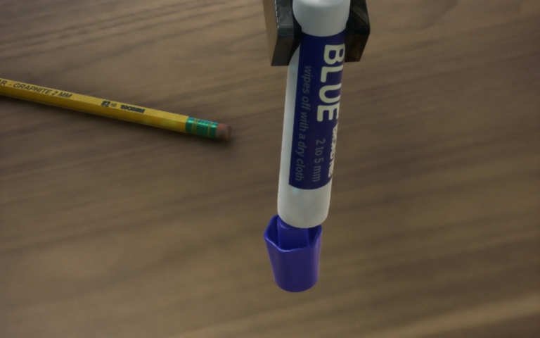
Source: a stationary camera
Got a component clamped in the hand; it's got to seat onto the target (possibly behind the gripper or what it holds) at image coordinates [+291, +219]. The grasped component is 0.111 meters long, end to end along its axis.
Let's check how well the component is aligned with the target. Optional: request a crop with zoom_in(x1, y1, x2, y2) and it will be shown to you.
zoom_in(240, 140, 370, 270)
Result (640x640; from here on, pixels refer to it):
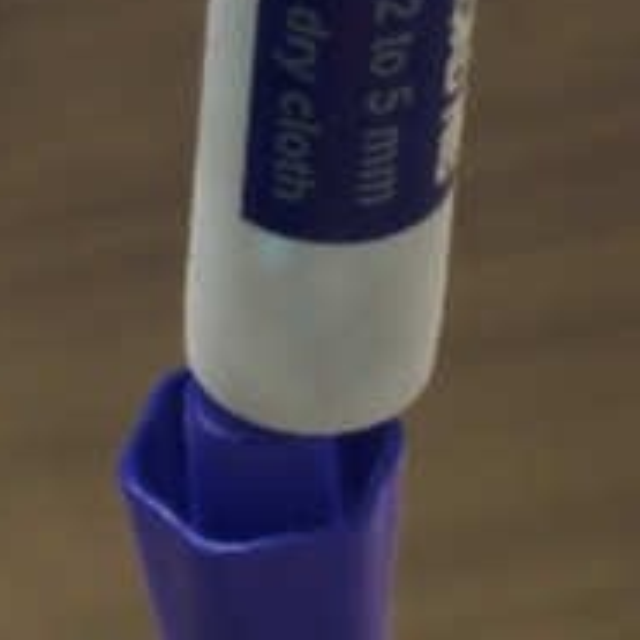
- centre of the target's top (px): x=256, y=391
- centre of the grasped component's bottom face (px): x=309, y=350
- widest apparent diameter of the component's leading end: 250 px
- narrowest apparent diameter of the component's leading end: 170 px
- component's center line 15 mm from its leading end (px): x=324, y=185
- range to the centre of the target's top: 61.8 cm
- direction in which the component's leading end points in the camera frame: [-0.05, 0.75, 0.66]
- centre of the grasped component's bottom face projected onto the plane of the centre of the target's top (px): x=311, y=372
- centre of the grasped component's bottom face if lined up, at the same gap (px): x=254, y=368

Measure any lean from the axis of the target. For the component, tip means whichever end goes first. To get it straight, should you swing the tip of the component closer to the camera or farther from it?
farther

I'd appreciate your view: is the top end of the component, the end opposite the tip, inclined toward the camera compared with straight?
No

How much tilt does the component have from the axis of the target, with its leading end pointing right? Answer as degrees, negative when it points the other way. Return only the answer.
-7

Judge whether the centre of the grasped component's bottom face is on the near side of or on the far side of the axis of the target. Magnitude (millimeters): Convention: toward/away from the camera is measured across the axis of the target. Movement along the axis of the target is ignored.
1 mm to the far side

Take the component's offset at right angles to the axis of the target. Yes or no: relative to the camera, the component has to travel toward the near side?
Yes
